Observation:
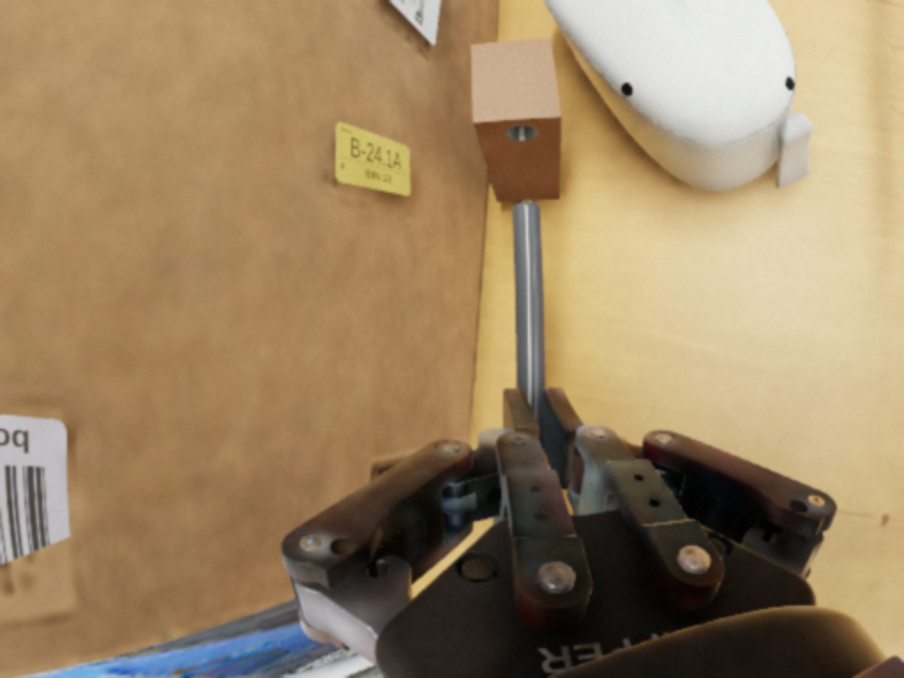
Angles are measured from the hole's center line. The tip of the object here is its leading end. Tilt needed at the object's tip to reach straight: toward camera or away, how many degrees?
Away, 1.9°
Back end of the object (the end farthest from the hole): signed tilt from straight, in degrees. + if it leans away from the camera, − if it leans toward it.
1.9°
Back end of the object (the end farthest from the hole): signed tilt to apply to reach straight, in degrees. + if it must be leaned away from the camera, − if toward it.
-1.9°
